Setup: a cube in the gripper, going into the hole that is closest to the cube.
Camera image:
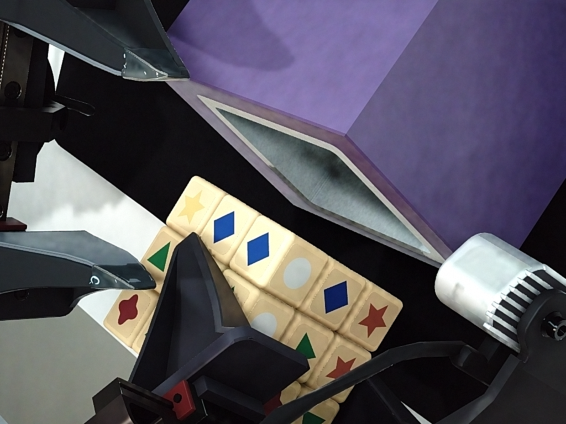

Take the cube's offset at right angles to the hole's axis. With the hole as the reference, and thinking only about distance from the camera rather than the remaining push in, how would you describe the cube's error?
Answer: Further from the camera than the target
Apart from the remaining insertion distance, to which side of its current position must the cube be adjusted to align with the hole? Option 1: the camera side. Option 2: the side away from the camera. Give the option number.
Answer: 1
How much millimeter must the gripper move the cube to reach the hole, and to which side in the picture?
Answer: 4 mm to the left
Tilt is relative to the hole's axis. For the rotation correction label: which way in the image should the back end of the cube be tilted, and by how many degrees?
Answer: Left, 3°
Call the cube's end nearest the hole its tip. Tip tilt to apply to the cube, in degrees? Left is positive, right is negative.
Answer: -3°
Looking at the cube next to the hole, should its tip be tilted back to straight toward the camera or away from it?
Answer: Its tip should be tilted back away from the camera.
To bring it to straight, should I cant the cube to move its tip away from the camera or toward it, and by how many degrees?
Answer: Tip away from the camera, 9°
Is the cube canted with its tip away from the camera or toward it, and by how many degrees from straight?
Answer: Tip toward the camera, 9°
